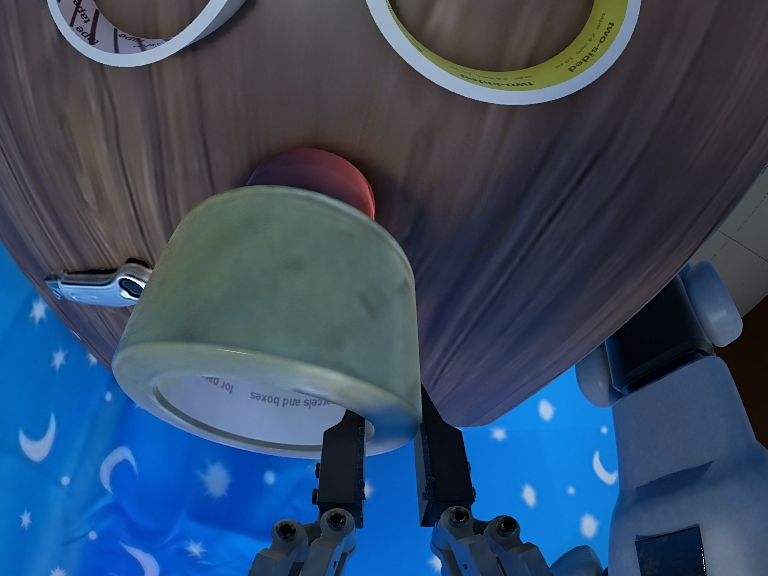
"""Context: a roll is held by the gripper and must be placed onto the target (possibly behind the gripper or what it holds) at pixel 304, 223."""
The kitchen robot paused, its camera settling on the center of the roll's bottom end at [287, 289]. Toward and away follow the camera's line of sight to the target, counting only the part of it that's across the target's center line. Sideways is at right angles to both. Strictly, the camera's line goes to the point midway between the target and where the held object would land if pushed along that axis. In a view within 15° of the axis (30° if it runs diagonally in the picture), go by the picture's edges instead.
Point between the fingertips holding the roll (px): [390, 381]
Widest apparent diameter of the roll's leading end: 247 px
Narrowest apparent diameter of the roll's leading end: 163 px
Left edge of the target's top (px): [239, 206]
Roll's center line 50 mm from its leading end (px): [267, 390]
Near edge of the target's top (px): [320, 167]
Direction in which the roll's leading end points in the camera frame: [0.01, -0.77, 0.64]
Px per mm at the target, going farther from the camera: 1.5
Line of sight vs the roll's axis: 52°
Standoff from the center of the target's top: 32.4 mm
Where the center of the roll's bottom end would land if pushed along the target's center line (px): [300, 240]

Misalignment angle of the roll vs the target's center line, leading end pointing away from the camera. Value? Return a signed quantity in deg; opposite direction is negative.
2

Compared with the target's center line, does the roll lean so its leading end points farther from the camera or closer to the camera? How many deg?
Farther, 2°

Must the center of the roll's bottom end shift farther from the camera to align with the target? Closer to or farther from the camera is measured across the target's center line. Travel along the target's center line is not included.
No

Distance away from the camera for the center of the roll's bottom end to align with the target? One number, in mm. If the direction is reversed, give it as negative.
-12.4
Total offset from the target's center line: 12.4 mm
